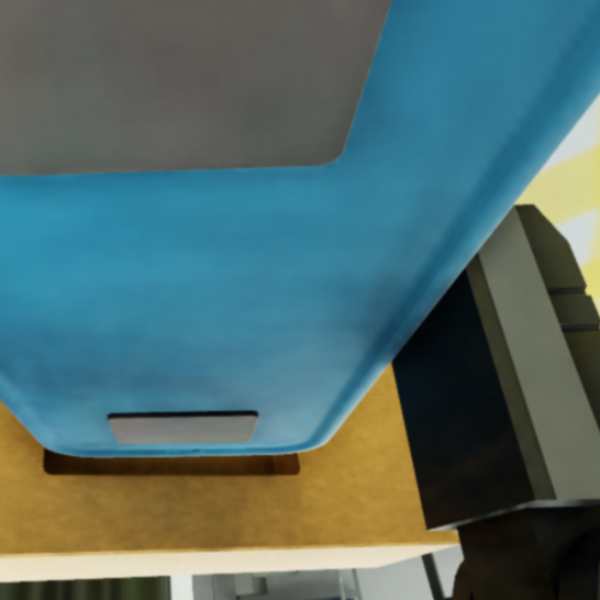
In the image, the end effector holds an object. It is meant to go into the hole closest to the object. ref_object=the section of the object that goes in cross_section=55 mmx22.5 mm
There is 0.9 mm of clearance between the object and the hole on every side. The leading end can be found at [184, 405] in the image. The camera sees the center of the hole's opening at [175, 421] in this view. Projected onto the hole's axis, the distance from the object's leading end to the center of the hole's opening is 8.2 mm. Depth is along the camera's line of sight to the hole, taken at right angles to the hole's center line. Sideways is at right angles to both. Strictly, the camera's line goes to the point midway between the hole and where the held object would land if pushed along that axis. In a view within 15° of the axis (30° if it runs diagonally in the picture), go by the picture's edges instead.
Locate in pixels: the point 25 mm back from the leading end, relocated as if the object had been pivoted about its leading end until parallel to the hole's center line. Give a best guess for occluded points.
[219, 349]

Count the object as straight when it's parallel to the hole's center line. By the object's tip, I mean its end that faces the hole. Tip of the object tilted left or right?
Right

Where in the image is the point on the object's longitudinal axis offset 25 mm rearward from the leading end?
[181, 357]

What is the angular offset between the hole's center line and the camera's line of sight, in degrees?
25.3

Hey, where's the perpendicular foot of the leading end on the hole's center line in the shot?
[184, 407]

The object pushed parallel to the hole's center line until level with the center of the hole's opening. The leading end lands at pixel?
[175, 419]

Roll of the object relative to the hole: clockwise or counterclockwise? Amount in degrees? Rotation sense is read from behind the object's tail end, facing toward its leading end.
2.9° clockwise

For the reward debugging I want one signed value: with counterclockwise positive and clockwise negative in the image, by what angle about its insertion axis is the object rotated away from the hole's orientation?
-2.9°

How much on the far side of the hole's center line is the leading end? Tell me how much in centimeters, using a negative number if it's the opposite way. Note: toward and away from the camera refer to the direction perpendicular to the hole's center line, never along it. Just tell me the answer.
0.0

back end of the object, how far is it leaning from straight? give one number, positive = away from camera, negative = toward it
-11.4°
